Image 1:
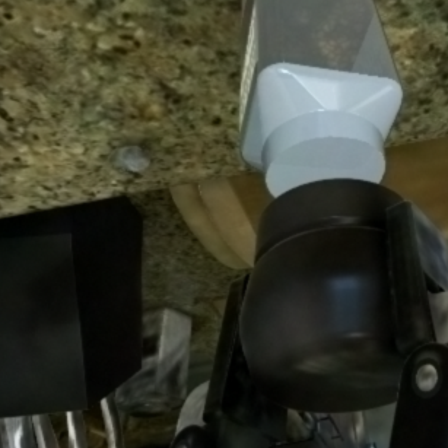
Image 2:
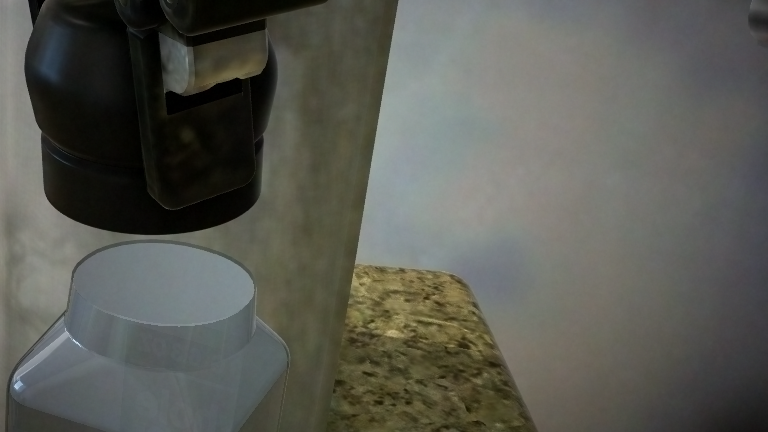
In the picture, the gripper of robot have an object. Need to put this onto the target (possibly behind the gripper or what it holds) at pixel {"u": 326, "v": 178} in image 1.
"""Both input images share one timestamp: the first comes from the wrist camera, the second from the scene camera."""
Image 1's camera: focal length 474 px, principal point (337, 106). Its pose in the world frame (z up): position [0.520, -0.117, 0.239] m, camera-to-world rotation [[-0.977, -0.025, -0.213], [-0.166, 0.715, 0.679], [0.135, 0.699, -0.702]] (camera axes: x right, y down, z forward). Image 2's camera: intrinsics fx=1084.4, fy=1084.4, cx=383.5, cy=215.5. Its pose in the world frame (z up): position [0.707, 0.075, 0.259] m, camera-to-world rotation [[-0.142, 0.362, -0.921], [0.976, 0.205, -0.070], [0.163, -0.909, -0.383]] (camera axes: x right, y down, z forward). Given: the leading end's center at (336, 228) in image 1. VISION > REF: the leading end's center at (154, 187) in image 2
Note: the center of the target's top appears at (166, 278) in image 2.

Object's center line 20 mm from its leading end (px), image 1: (341, 290)
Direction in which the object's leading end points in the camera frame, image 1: [-0.07, -0.65, 0.75]
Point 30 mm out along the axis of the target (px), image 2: (177, 158)
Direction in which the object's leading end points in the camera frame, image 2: [-0.10, 0.89, 0.44]
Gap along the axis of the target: 22 mm
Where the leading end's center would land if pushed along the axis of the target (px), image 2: (147, 275)
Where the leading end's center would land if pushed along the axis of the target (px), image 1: (327, 170)
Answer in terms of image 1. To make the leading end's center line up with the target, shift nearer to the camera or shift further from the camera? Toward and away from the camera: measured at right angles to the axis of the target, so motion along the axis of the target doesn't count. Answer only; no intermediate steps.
Further
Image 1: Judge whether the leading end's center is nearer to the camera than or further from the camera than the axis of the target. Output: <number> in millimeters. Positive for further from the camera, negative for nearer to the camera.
-4
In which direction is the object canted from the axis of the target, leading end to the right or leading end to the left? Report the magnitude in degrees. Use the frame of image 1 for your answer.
3° right
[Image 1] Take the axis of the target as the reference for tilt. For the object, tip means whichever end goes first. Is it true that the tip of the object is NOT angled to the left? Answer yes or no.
yes
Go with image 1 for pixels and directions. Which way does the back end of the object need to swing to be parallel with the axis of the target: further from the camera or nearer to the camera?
Further
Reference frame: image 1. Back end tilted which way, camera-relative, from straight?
Toward the camera.
